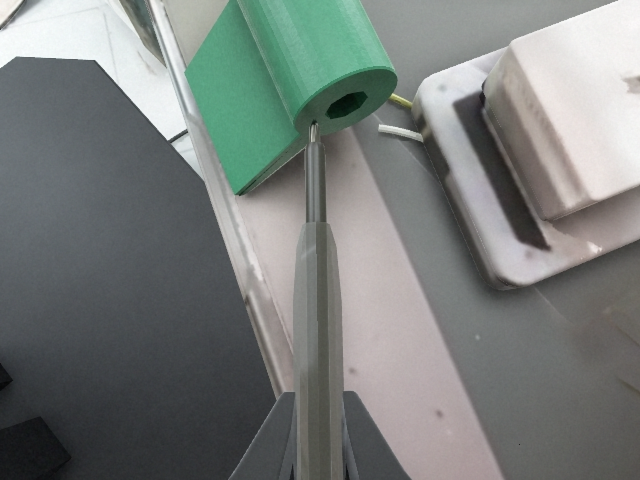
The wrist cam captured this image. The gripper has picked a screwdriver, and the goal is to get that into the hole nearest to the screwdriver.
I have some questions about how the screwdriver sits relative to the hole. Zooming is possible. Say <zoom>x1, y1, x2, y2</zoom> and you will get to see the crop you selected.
<zoom>200, 60, 400, 260</zoom>
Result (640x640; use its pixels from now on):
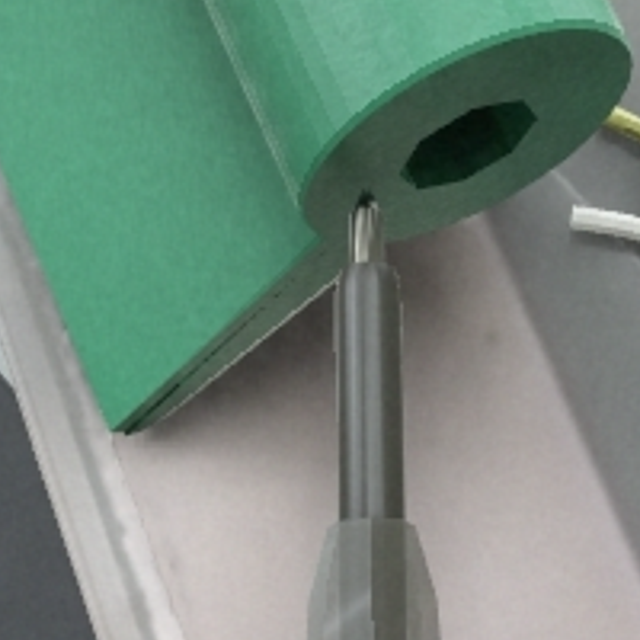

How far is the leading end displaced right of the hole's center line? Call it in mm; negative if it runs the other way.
-9.2

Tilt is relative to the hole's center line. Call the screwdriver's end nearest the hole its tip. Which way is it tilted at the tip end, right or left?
right

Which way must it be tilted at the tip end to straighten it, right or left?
left

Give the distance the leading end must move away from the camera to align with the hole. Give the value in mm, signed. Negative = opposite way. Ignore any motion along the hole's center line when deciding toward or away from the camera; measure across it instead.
3.7

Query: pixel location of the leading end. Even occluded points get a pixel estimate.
(366, 183)

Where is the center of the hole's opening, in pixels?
(468, 146)

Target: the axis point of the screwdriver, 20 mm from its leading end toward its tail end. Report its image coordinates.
(369, 408)

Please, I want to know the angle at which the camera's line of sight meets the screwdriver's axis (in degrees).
65

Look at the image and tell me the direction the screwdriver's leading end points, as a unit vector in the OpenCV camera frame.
[-0.02, -0.98, 0.17]

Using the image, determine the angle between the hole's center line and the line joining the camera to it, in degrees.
67

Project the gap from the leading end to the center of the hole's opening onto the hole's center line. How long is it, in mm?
0.4 mm

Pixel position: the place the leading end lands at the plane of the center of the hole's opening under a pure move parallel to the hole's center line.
(364, 179)
